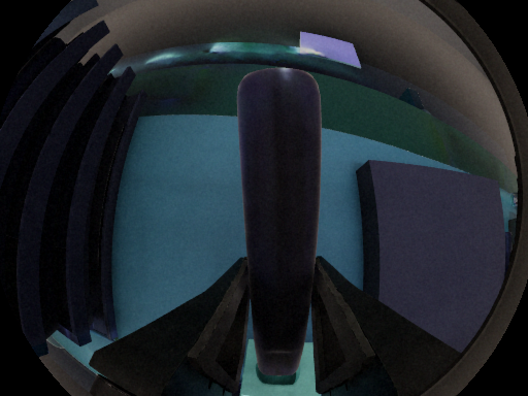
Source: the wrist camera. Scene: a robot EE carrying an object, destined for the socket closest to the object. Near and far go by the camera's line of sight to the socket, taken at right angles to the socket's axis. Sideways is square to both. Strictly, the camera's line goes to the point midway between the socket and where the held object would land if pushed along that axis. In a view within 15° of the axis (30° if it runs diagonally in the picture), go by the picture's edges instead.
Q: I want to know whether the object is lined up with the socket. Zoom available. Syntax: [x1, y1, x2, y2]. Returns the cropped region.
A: [220, 186, 430, 396]
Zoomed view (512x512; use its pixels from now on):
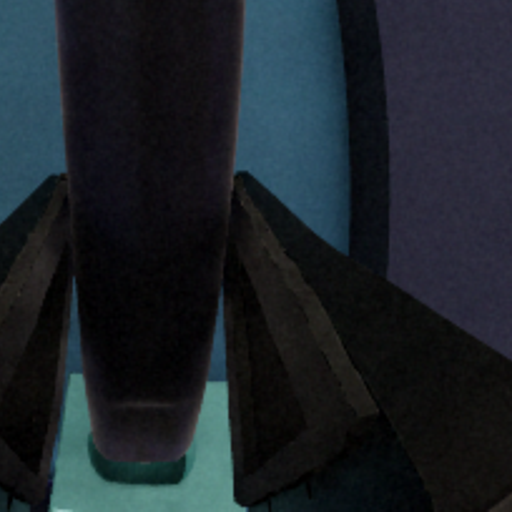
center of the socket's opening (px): [143, 444]
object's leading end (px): [143, 428]
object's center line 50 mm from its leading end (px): [146, 346]
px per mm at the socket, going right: 2.9
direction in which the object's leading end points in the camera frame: [0.03, 0.97, 0.25]
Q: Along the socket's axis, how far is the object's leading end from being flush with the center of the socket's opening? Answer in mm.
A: Unclear at this size: about 8 to 27 mm. A closer look would help.
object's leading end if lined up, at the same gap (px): [149, 434]
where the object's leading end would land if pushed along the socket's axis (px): [137, 438]
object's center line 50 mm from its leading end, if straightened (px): [177, 359]
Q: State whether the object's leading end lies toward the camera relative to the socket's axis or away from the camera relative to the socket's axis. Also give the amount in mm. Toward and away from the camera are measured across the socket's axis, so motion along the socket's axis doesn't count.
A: away, 1.4 mm
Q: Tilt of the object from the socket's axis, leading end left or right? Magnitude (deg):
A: right, 10 deg
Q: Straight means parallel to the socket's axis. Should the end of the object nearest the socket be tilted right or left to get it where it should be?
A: left
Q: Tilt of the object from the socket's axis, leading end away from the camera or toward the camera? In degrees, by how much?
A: toward, 1 deg
